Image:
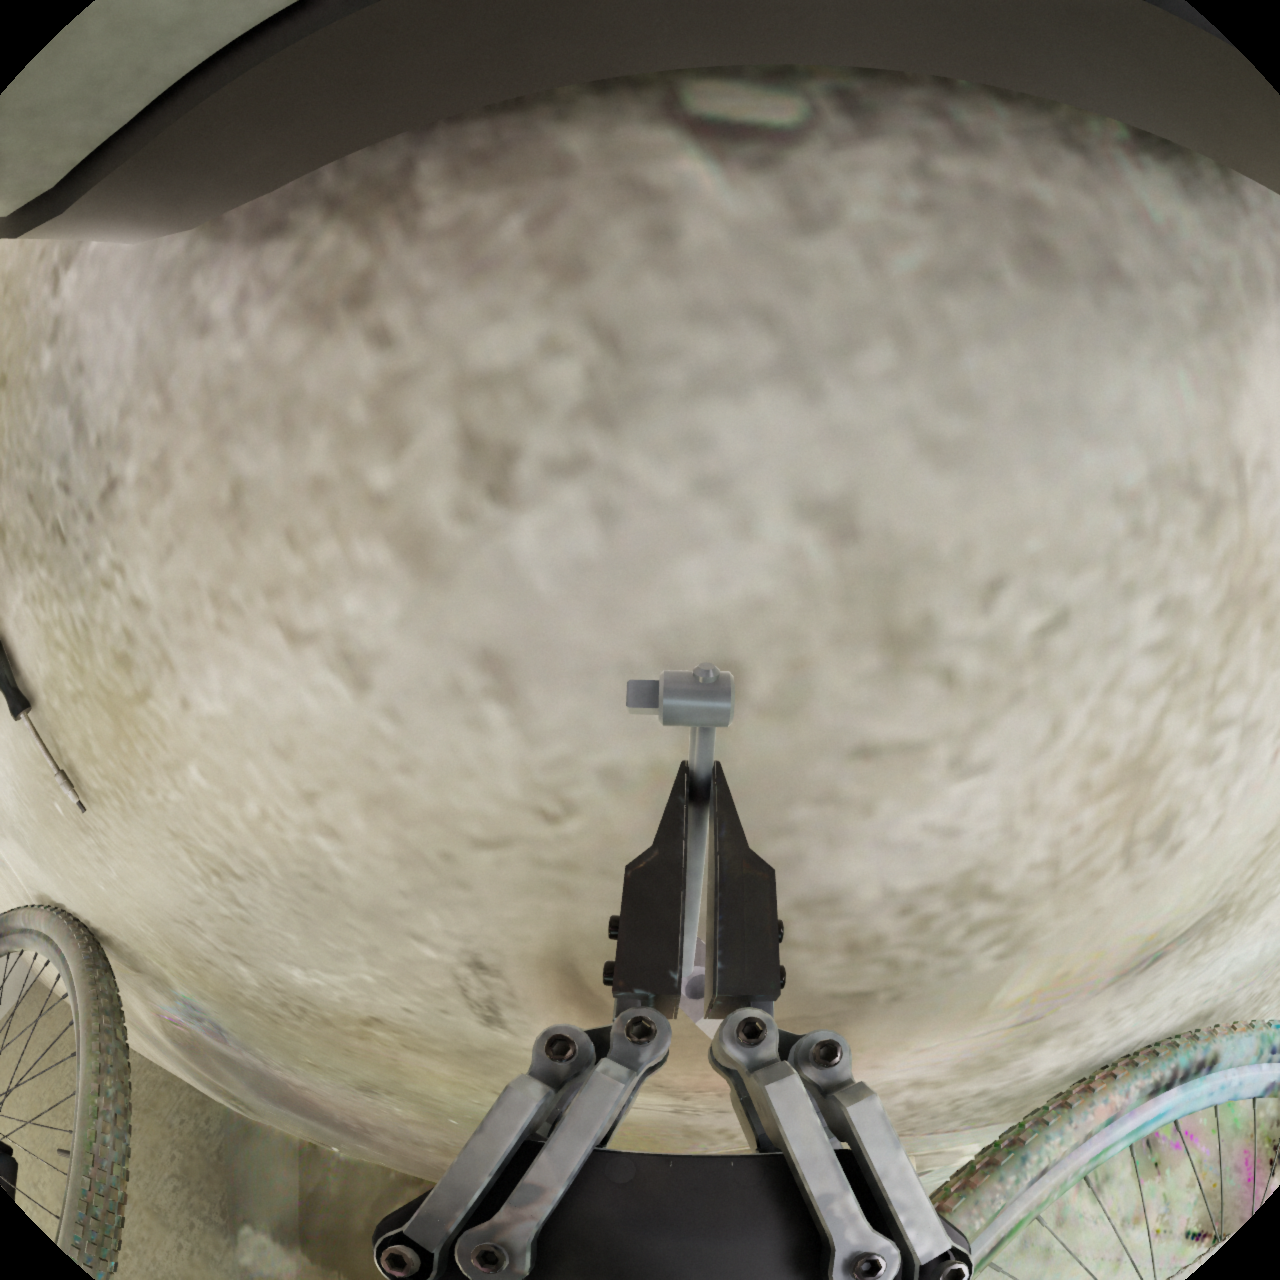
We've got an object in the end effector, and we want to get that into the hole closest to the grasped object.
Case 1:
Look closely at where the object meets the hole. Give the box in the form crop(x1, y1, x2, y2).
crop(610, 930, 740, 1060)
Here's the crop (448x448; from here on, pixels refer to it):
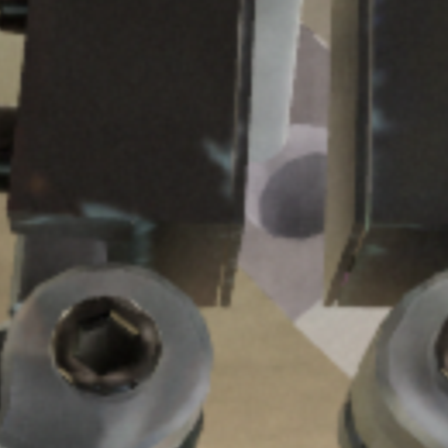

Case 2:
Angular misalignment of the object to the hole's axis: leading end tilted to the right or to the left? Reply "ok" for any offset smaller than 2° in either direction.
left

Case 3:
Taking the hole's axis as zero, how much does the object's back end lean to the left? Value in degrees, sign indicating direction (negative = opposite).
-14

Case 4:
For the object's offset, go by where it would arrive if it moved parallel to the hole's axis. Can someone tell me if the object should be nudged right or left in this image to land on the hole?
It should be nudged right.

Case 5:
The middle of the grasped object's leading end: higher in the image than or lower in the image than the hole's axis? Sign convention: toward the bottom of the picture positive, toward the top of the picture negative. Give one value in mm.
-3.7

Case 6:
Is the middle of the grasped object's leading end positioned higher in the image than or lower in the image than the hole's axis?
higher

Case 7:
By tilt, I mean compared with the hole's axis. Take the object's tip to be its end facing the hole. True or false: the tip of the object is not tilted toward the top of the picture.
True

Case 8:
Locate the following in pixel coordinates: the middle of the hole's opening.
[298, 181]

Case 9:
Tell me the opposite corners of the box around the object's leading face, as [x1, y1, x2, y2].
[222, 119, 285, 168]

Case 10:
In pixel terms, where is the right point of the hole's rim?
[361, 174]

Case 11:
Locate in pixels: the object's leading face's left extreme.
[222, 142]

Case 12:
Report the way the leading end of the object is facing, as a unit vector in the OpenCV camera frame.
[0.00, 0.92, 0.40]

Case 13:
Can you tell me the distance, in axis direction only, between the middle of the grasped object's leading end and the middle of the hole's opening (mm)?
2.3 mm

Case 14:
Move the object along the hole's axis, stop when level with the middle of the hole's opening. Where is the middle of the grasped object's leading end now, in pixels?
[258, 150]

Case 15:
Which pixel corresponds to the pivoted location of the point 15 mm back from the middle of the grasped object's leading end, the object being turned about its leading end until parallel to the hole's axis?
[220, 100]
